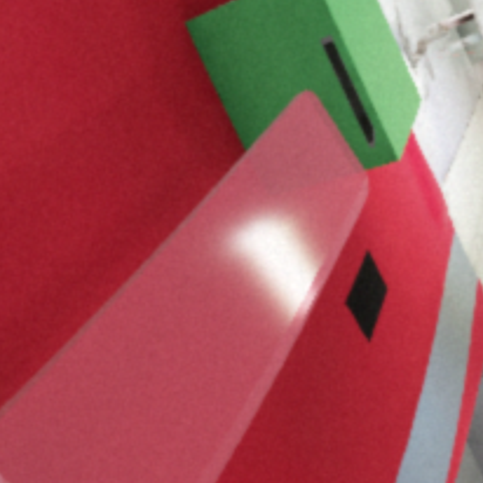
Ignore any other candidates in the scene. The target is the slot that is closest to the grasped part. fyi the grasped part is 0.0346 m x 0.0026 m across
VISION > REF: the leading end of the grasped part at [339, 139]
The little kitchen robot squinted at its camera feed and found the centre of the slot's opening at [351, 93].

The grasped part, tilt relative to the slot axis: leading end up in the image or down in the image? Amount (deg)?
Up, 5 degrees

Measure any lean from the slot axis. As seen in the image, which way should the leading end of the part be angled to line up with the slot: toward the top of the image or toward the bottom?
bottom

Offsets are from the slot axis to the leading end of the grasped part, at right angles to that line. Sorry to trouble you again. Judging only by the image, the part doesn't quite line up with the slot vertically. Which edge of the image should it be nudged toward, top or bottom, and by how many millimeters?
Top, 2.3 mm

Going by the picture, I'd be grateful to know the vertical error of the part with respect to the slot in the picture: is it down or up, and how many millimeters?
Down, 2.3 mm

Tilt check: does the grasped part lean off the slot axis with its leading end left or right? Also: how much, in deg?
Right, 2 degrees

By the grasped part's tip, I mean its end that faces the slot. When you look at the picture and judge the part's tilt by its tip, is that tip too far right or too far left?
The tip is too far right.

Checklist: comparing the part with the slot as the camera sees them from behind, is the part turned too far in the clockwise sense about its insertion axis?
No

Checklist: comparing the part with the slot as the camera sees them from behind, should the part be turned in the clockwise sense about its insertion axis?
Yes
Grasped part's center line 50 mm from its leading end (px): [264, 255]
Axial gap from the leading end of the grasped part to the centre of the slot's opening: 28.5 mm
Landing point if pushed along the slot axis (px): [363, 101]
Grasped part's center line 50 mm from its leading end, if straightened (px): [271, 242]
